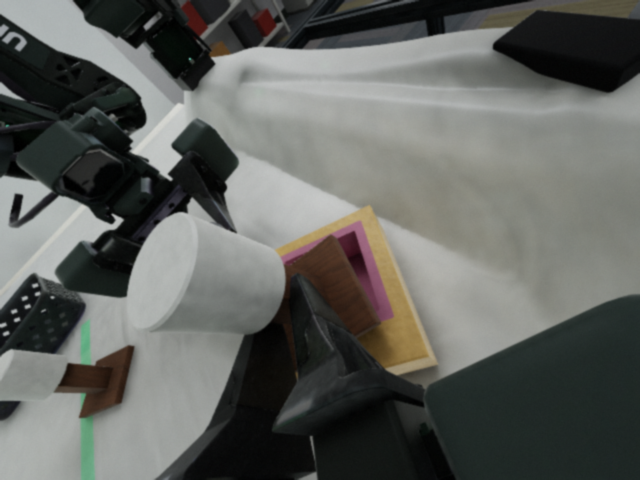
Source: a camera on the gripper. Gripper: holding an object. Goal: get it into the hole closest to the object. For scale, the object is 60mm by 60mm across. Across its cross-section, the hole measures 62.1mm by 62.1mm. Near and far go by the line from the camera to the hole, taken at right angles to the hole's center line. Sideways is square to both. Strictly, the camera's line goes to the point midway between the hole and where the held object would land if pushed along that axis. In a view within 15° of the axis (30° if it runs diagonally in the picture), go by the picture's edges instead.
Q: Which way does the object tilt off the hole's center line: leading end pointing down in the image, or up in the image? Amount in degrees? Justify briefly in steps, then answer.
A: Leading end at (318, 301)
50 mm back along its center line: (259, 289)
If it were straight, that would be at (269, 270)
The difference has a component of 20.5 px down in the image
At about 2.18 px/mm, that's 20.5 / 2.18 = 9.4 mm
Its tail end leans asin(9.4 / 50) = 11° that way, so its leading end points up in the image
Answer: Up, 11 degrees
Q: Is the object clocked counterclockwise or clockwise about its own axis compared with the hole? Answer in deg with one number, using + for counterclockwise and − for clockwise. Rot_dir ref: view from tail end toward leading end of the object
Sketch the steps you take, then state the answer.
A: Across its leading end, its midline runs from (302, 262) to (337, 349)
Matched to the hole, that would run from (308, 259) to (330, 352)
So it's rolled about 9° counterclockwise
Answer: 9
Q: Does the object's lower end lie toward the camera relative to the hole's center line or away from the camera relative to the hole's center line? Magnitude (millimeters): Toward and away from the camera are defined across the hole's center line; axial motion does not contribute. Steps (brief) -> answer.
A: Leading end at (318, 301), hole at (325, 282)
Gap along the axis ≈ 14.3 mm
Pushed straight in, it lands at (328, 308)
Its miss has a component of 17.3 px toward the camera
Scale that way ≈ 1.25 px/mm
Offset = 17.3 / 1.25 = 13.8 mm
Answer: Toward, 13.8 mm
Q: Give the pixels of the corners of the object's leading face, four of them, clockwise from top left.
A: (272, 286), (336, 237), (382, 323), (298, 372)
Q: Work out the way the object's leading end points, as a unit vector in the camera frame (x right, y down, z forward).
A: [0.55, 0.31, 0.78]
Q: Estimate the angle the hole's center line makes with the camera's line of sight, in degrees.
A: 35 degrees
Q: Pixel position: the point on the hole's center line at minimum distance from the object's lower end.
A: (315, 274)
